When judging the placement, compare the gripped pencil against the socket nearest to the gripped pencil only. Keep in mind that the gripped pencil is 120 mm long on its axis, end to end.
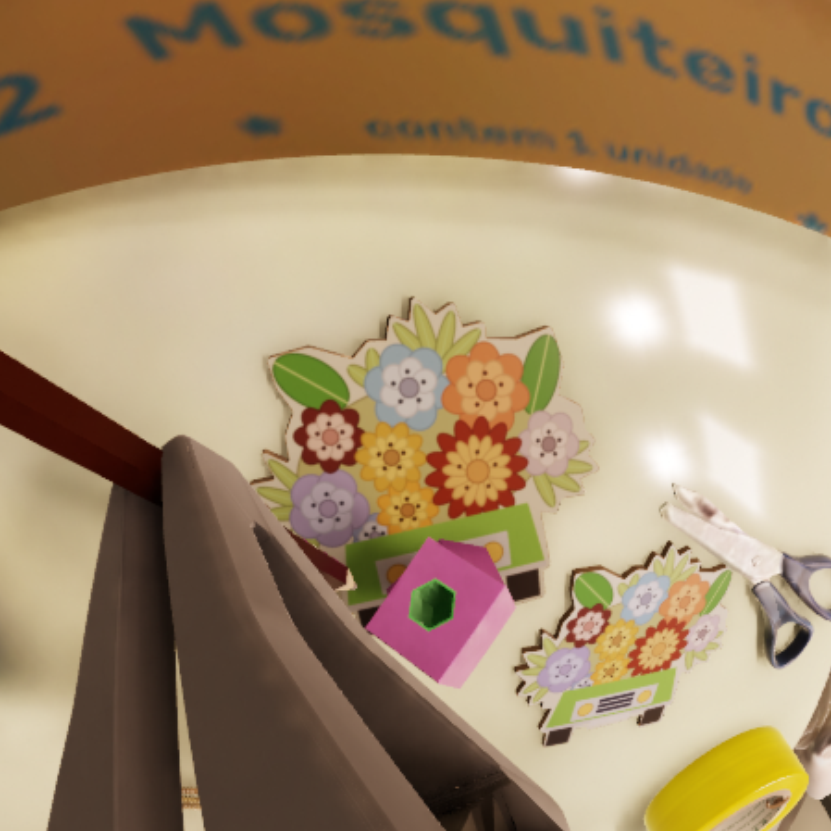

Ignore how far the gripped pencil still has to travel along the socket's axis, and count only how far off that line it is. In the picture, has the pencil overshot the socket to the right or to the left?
It has overshot to the left.

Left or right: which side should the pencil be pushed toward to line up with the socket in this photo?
right

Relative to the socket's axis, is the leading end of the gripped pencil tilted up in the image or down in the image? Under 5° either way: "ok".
ok

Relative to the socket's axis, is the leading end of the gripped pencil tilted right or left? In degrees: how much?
Left, 1°

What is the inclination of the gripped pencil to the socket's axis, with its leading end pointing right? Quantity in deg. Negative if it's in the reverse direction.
-1

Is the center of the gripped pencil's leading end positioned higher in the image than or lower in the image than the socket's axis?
Higher

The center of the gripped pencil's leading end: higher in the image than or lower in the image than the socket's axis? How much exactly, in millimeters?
Higher, 6 mm

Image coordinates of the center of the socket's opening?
(432, 604)

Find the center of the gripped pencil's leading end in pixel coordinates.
(355, 587)

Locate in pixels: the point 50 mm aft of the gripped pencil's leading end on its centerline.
(255, 530)

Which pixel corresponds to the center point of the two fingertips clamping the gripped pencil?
(172, 468)

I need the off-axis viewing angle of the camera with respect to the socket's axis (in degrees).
17°

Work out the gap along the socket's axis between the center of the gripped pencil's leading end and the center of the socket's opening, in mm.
5 mm

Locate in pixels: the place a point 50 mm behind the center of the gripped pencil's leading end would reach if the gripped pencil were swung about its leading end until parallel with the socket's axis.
(252, 524)

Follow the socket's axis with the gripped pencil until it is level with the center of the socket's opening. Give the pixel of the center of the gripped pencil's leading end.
(362, 591)
